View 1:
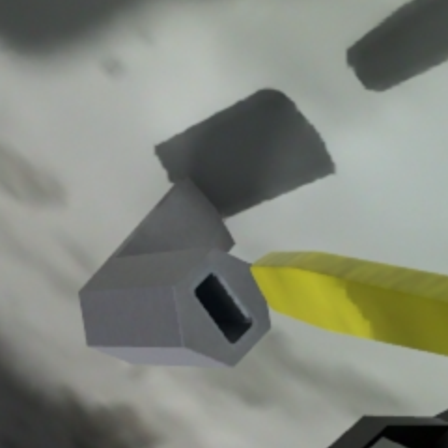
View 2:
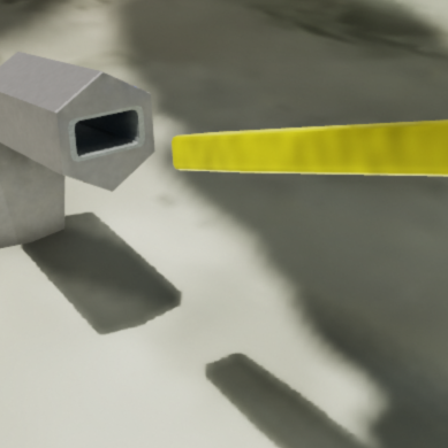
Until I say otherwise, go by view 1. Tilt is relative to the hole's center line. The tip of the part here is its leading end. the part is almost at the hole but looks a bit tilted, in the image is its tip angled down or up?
its tip is angled up.
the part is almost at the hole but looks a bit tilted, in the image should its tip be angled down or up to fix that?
its tip should be angled down.
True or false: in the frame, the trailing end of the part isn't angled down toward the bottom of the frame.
False
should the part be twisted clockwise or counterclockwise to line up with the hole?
counterclockwise
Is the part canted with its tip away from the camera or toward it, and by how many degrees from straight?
Tip away from the camera, 10°
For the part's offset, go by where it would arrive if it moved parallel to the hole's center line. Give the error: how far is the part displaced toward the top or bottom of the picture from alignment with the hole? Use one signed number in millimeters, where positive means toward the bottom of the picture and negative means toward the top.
-5 mm
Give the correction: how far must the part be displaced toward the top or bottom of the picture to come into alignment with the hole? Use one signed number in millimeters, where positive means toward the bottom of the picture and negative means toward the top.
+5 mm
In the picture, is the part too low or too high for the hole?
It's too high in the picture.
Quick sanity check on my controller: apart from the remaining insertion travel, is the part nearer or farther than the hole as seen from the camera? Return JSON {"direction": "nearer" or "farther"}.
{"direction": "nearer"}
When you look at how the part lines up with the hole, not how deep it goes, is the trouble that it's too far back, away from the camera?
No
